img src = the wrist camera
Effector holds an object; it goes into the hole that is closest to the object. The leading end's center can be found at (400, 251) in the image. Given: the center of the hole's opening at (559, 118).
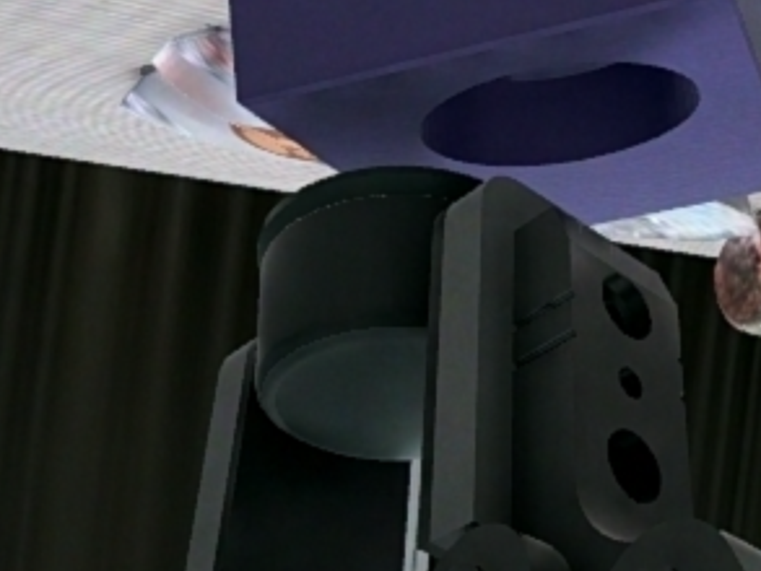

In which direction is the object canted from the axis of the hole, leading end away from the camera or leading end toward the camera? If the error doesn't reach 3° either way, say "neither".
Away
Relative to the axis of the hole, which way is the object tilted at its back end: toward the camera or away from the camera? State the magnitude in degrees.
Toward, 19°
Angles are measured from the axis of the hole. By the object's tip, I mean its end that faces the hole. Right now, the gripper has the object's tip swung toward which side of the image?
Right
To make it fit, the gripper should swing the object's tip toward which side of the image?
Left
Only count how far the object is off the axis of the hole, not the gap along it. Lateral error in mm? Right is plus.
-19 mm
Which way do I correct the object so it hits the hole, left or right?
right
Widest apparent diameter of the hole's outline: 283 px
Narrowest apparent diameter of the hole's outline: 98 px
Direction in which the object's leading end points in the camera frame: [-0.03, -0.84, 0.54]
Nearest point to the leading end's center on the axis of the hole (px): (575, 235)
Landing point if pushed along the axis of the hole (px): (387, 133)
